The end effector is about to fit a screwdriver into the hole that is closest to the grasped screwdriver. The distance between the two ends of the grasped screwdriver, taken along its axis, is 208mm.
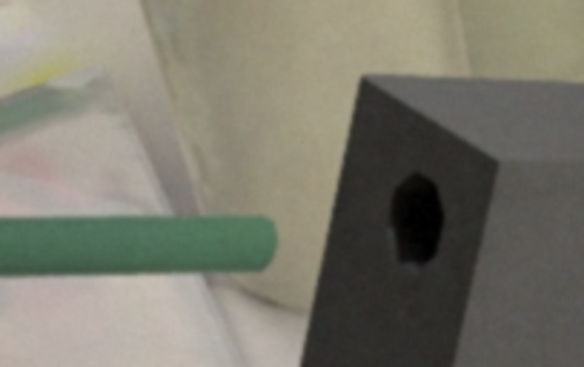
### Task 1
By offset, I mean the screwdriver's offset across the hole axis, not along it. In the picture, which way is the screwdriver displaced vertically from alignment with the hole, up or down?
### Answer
Down

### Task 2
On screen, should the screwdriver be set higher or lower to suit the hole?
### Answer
higher

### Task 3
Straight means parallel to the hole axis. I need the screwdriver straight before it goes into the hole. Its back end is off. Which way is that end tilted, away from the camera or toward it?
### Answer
Toward the camera.
